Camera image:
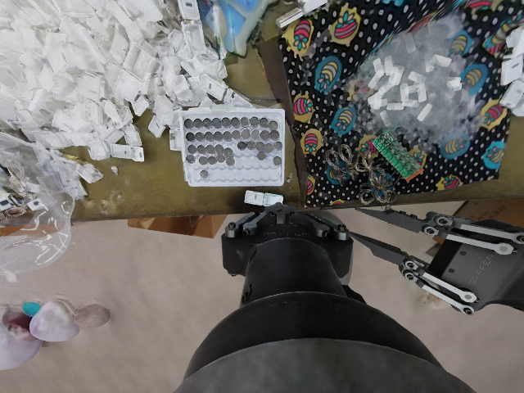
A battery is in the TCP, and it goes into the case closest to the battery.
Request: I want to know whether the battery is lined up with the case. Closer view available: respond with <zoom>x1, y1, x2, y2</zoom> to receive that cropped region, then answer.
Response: <zoom>220, 150, 320, 250</zoom>
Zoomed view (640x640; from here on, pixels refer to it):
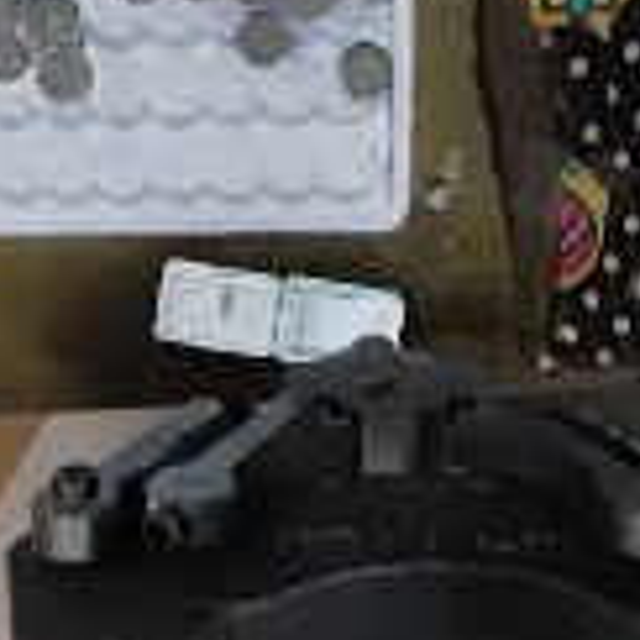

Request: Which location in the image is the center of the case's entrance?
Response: (338, 331)

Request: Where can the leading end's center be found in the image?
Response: (372, 354)

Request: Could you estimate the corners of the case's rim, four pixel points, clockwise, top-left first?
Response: (290, 289), (398, 308), (385, 371), (279, 353)

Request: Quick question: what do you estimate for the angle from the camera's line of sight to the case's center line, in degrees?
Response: 17

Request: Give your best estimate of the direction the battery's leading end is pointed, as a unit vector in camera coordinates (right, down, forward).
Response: [0.05, -0.39, 0.92]

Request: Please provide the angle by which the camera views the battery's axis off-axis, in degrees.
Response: 26

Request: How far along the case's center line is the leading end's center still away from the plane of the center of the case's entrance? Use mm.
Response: Unclear from this far: probably 8 to 34 mm. A closer look would settle it.

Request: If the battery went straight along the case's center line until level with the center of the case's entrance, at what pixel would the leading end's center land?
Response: (369, 338)

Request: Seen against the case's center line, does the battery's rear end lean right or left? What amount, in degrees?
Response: Can't tell exactly from this view: somewhere between 11° left and 71° right. I'd look again from closer, or from another side.

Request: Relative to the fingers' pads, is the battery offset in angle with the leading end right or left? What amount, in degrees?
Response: Can't tell exactly from this view: probably between 58° left and 27° right. A closer look or another angle would help.

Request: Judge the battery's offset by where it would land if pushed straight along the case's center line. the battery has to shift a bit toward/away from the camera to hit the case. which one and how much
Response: toward, 2.7 mm

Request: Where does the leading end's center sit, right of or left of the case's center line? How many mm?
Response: 6.9 mm right

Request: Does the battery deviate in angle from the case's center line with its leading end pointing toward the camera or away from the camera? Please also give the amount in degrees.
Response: Can't tell exactly from this view: probably between 49° toward and 33° away. I'd look again from closer, or from another side.
